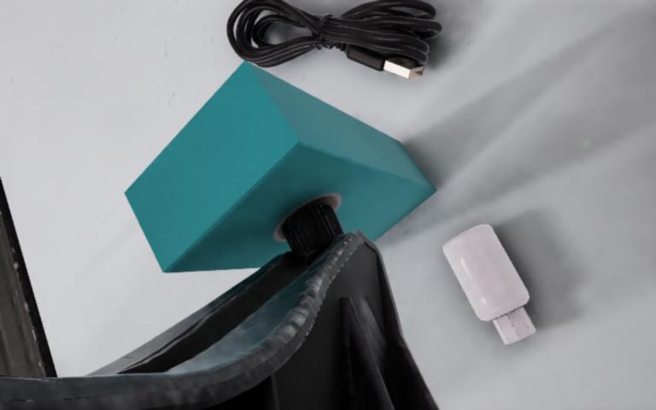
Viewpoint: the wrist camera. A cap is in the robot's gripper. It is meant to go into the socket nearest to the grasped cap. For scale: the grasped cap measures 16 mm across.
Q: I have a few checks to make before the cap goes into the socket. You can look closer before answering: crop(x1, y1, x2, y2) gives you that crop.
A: crop(250, 130, 400, 280)
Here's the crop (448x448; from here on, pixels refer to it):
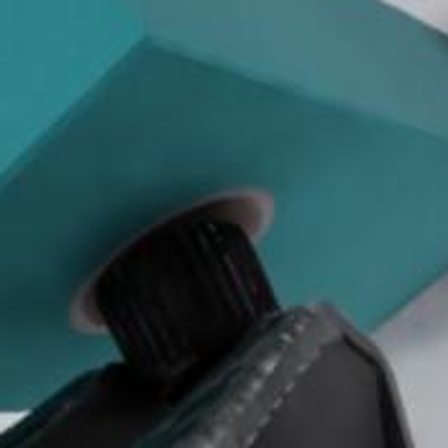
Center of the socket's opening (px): (173, 263)
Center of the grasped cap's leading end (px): (168, 264)
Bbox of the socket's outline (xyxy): [81, 197, 263, 325]
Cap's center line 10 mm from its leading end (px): (212, 352)
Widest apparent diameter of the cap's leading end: 165 px
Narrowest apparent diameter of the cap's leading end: 60 px
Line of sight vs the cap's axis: 69 degrees
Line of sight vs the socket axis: 69 degrees
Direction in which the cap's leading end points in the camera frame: [-0.42, -0.83, 0.37]
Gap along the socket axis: 3 mm
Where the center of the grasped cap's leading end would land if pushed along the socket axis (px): (151, 237)
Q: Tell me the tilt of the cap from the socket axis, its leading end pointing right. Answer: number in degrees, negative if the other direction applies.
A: +6
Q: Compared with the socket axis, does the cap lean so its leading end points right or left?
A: Right
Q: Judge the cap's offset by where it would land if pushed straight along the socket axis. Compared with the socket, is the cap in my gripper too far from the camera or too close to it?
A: It's too close to the camera.
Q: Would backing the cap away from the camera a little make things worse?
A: No
